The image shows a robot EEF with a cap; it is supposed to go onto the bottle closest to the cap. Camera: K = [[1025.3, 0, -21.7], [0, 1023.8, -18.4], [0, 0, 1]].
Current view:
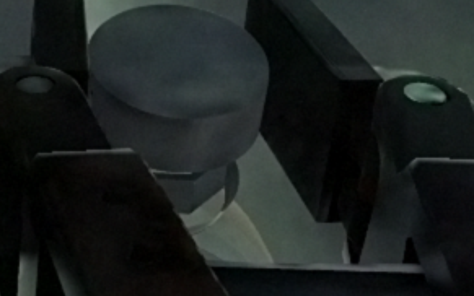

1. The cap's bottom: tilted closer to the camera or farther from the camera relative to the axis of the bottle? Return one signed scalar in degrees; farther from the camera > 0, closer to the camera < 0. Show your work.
If it were straight, the cap would be seen about 48° from end-on
It's seen about 48° from end-on
Its back end leans 48 - 48 = 0°
So: 0
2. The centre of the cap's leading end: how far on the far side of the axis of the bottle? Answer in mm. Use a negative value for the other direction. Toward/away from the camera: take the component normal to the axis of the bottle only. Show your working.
Bottom at x=169, y=110, bottle at x=162, y=133
Gap along the axis ≈ 9.0 mm
Pushed straight on, it lands at x=164, y=151
Its miss has a component of 17.3 px closer to the camera
Scale that way ≈ 4.2 px/mm
Offset = 17.3 / 4.2 = 4.1 mm
So: -4.1
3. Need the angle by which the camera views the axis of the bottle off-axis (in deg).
47°
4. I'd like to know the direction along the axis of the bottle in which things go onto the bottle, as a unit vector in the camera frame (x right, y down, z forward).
[0.01, 0.82, 0.58]
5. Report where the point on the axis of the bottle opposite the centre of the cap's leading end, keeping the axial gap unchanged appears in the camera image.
x=167, y=92
